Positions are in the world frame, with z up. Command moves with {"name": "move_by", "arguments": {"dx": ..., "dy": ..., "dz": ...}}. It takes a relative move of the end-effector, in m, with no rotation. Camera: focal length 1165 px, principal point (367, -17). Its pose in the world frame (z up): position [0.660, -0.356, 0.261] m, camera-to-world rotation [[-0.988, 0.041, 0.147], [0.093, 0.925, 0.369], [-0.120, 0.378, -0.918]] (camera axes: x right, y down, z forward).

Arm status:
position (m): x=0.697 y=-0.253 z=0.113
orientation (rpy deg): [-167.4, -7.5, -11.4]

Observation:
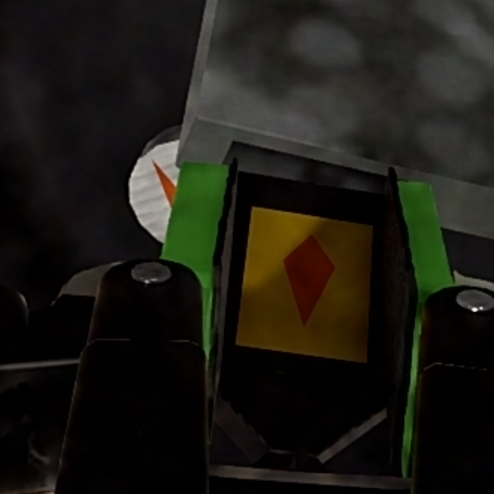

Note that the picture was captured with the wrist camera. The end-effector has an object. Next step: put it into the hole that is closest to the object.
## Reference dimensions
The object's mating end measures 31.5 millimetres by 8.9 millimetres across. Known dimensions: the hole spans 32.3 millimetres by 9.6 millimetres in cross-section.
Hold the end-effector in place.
{"name": "move_by", "arguments": {"dx": 0.000, "dy": 0.000, "dz": 0.000}}
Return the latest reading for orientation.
[-167.4, -7.5, -11.4]
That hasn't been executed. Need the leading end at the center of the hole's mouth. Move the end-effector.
{"name": "move_by", "arguments": {"dx": 0.002, "dy": 0.004, "dz": -0.013}}
